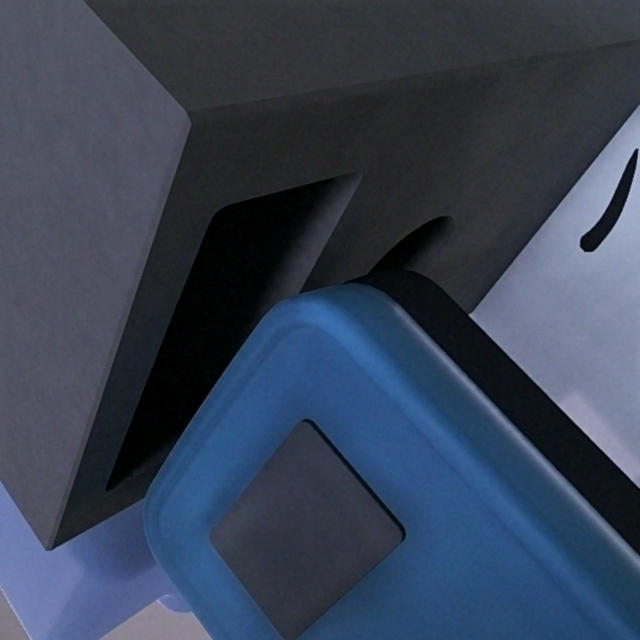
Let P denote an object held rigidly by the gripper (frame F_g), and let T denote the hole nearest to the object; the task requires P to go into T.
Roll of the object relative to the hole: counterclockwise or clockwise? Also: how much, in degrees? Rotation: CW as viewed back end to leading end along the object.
9.4 degrees clockwise
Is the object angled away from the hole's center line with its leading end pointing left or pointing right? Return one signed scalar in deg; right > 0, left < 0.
-0.5
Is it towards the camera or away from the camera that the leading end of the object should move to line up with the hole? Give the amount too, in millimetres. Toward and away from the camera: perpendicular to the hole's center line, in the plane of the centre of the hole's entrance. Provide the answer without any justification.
11.7 mm towards
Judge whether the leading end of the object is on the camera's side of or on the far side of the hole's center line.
Far side
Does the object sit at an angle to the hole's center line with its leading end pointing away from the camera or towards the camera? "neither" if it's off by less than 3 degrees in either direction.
neither
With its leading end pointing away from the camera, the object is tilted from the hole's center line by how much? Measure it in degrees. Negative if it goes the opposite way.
-1.5
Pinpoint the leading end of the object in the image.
(249, 384)
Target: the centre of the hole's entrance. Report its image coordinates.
(220, 349)
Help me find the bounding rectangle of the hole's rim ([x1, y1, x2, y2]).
[102, 166, 368, 494]
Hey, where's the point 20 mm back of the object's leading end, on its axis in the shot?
(340, 493)
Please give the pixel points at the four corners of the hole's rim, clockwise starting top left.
(214, 208), (368, 166), (224, 429), (102, 494)
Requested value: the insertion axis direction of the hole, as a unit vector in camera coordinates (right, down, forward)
[-0.63, -0.71, 0.31]
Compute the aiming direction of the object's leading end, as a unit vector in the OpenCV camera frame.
[-0.64, -0.71, 0.28]
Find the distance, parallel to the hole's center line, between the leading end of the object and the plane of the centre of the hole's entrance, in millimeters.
2.6 mm
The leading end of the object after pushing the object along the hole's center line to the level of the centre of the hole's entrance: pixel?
(238, 371)
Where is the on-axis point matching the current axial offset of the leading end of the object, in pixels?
(232, 363)
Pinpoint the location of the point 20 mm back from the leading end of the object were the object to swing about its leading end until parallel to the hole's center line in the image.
(339, 493)
